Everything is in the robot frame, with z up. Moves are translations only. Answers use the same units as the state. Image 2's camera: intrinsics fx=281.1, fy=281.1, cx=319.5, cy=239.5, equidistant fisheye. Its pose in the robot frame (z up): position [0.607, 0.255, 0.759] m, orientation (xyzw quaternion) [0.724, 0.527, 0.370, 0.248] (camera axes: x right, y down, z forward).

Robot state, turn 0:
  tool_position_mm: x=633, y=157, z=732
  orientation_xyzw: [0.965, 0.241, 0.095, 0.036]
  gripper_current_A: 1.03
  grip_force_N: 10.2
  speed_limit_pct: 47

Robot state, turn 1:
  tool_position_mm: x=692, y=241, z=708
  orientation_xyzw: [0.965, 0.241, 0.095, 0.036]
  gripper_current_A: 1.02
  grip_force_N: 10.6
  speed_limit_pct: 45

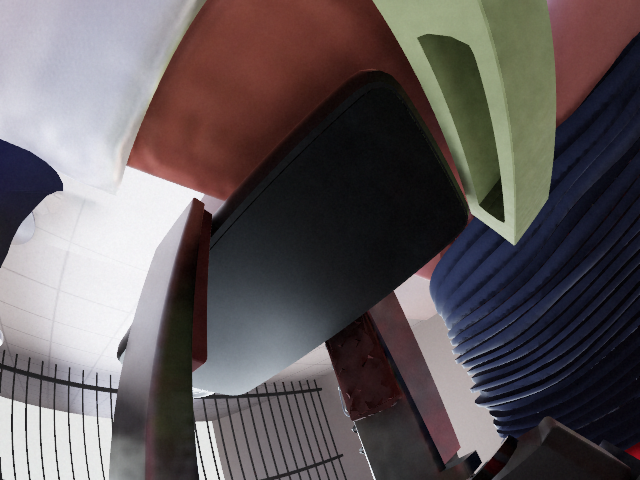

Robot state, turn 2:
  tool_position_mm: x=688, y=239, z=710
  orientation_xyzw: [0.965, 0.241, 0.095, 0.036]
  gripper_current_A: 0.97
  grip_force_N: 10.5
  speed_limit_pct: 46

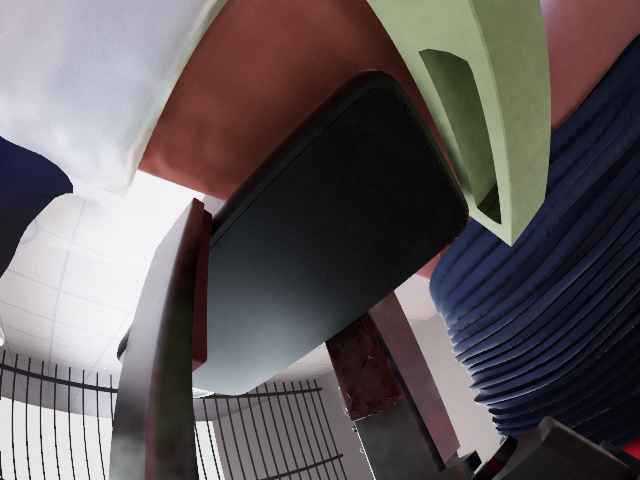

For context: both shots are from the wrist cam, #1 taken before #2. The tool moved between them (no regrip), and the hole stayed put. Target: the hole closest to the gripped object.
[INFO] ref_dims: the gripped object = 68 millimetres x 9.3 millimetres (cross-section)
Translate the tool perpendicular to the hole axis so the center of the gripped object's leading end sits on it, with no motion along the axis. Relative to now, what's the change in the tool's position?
x=-1, y=3, z=11
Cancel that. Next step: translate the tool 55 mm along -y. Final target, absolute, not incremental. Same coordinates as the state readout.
x=688, y=184, z=710
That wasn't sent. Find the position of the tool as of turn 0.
x=633, y=157, z=732
